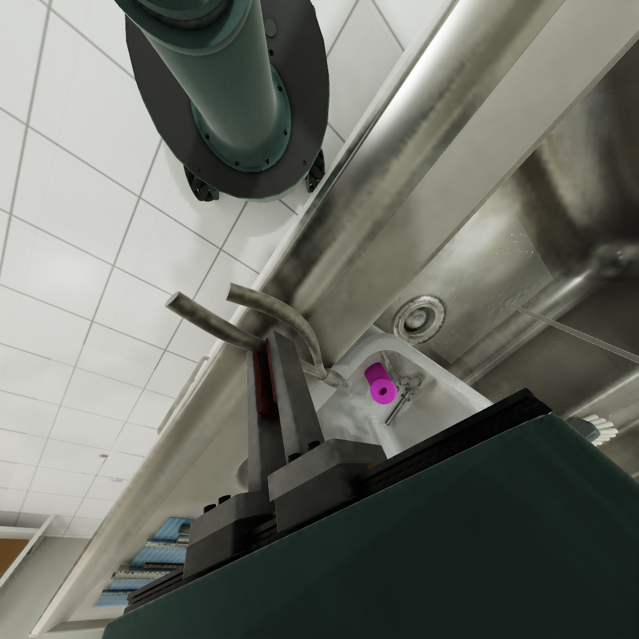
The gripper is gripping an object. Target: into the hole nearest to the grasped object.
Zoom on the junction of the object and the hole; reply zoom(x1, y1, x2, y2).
zoom(290, 330, 410, 450)
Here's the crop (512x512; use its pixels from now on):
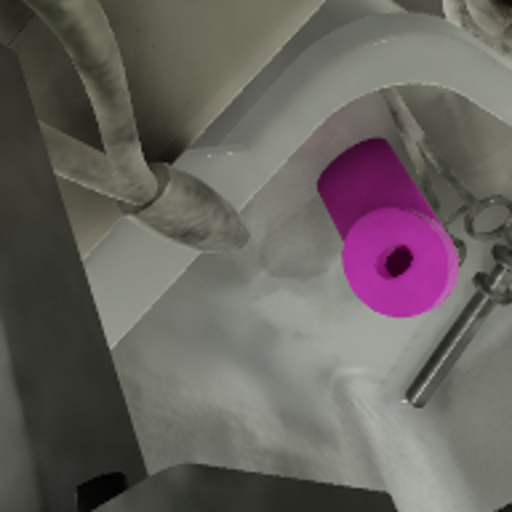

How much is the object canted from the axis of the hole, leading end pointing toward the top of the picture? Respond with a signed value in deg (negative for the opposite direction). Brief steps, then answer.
Leading end at (236, 239)
50 mm back along its center line: (91, 160)
If it were straight, that would be at (118, 237)
The difference has a component of 78.3 px toward the top of the picture
At about 6.28 px/mm, that's 78.3 / 6.28 = 12.5 mm
Its back end leans asin(12.5 / 50) = 14° that way, so its leading end points toward the bottom of the picture
Answer: -14

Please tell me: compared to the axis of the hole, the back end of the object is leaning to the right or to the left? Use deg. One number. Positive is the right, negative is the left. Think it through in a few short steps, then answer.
Leading end at (236, 239)
50 mm back along its center line: (91, 160)
If it were straight, that would be at (118, 237)
The difference has a component of 33.7 px to the left
At about 5.23 px/mm, that's 33.7 / 5.23 = 6.4 mm
Its back end leans asin(6.4 / 50) = 7° that way, so its leading end points to the right
Answer: -7

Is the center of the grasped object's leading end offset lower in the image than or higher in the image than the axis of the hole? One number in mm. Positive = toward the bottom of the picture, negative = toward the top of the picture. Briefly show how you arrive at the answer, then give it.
Leading end at (236, 239), hole at (393, 261)
Gap along the axis ≈ 141.8 mm
Pushed straight in, it lands at (390, 243)
Its miss has a component of 18.5 px toward the top of the picture
Scale that way ≈ 3.09 px/mm
Offset = 18.5 / 3.09 = 6.0 mm
Answer: -6.0
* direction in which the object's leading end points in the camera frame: [0.58, 0.49, 0.65]
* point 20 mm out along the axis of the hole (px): (379, 262)
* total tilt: 16°
